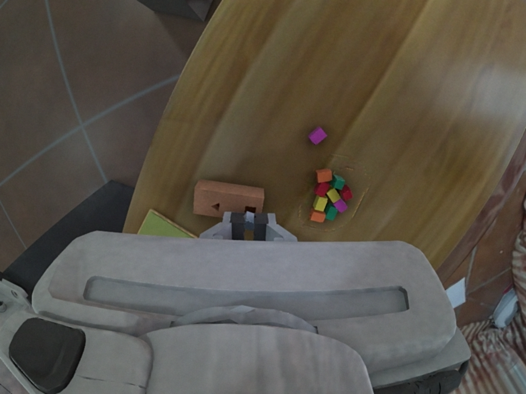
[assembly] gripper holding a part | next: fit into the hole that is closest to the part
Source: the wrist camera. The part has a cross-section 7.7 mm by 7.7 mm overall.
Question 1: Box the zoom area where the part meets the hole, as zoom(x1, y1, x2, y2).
zoom(200, 170, 300, 270)
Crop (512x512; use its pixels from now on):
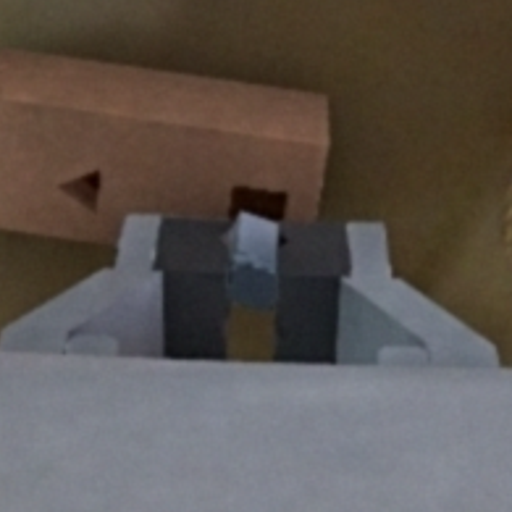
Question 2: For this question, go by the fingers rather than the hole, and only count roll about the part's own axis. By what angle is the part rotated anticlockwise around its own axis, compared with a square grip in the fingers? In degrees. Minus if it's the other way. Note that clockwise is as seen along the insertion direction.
-19
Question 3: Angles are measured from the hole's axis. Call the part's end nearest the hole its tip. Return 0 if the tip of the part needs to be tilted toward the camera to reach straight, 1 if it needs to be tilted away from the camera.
1
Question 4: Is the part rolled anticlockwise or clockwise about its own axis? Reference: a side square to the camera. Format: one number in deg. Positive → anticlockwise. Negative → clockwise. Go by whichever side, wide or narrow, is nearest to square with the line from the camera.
-18
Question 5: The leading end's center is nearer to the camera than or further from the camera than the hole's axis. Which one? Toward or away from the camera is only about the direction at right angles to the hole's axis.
further
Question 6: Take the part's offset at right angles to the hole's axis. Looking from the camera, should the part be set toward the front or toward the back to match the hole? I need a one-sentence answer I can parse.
It should be set toward the front.
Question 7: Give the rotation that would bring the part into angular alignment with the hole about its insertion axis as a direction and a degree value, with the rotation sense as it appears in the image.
anticlockwise 13 deg
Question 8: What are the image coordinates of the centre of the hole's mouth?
(257,215)
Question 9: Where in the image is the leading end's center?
(256,239)
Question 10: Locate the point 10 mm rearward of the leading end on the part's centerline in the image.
(254,282)
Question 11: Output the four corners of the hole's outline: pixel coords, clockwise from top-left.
(232,185), (290,193), (281,244), (225,236)
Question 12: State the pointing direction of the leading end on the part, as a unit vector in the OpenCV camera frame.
[-0.01, -0.53, 0.85]
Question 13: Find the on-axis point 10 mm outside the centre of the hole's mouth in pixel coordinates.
(255,247)
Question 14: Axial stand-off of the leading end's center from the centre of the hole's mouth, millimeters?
3.0 mm
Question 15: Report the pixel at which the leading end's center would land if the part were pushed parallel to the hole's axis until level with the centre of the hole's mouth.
(256,229)
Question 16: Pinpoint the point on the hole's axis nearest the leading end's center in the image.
(257,224)
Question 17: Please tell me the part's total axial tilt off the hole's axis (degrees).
8
